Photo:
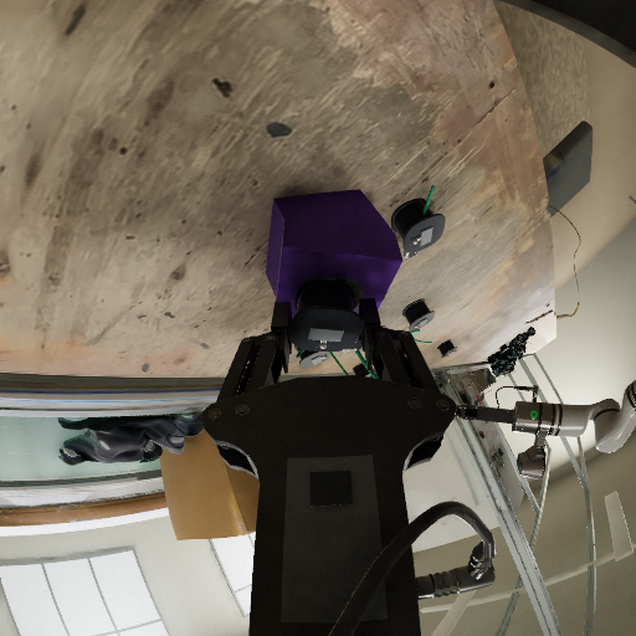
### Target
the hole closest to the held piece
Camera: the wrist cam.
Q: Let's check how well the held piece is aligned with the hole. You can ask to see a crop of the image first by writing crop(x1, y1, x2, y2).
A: crop(210, 230, 410, 430)
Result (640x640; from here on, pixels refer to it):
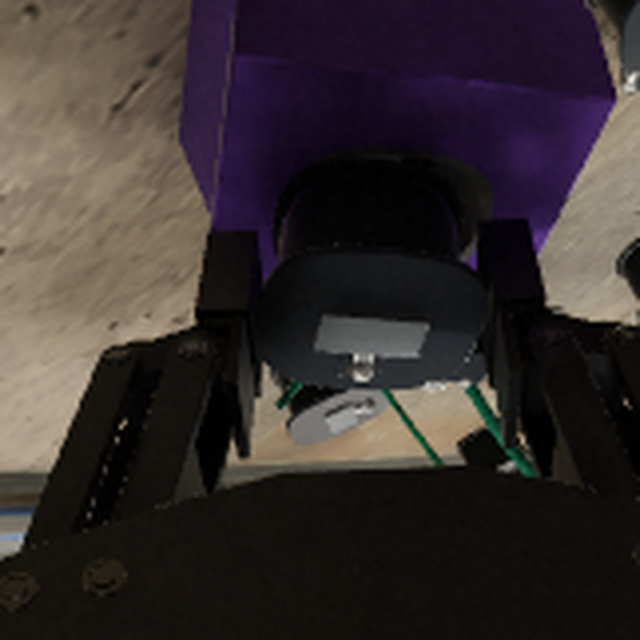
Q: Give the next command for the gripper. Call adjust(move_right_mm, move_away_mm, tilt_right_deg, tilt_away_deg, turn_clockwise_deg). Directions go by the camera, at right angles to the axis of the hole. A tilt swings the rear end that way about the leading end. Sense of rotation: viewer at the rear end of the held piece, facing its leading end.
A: adjust(3.2, 2.0, 0, 3, 0)
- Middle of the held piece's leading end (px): (366, 223)
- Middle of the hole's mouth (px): (385, 220)
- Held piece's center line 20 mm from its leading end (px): (370, 320)
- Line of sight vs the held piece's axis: 48°
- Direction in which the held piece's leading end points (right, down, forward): [-0.01, -0.78, 0.63]
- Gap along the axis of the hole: 2.1 mm
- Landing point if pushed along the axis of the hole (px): (366, 214)
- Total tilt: 3°
